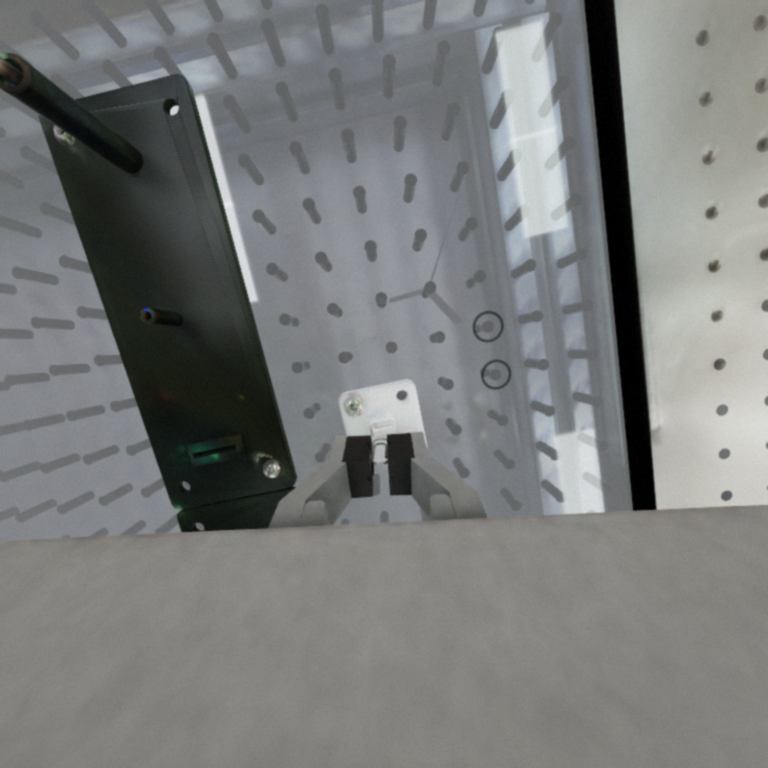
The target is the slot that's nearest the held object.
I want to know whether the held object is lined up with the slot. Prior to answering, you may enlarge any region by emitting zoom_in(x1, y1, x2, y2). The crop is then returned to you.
zoom_in(330, 390, 430, 490)
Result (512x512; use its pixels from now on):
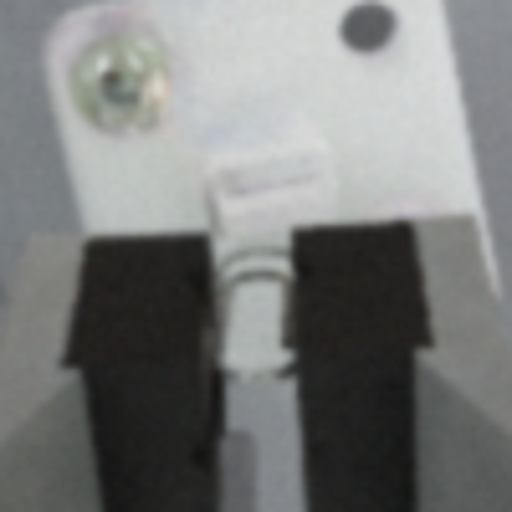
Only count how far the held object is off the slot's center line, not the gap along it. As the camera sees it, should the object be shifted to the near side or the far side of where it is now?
the near side
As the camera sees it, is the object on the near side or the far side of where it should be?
the far side
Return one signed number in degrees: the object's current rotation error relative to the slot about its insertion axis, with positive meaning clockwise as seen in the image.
9
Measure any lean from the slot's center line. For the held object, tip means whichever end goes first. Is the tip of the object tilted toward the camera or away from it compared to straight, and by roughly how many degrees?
Away from the camera, 5°
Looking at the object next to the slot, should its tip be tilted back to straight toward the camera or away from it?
Its tip should be tilted back toward the camera.
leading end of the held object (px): [262, 250]
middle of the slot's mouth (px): [270, 195]
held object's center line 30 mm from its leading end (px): [251, 357]
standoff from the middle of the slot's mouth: 3.1 mm
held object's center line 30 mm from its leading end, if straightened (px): [255, 390]
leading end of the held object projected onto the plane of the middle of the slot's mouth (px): [263, 240]
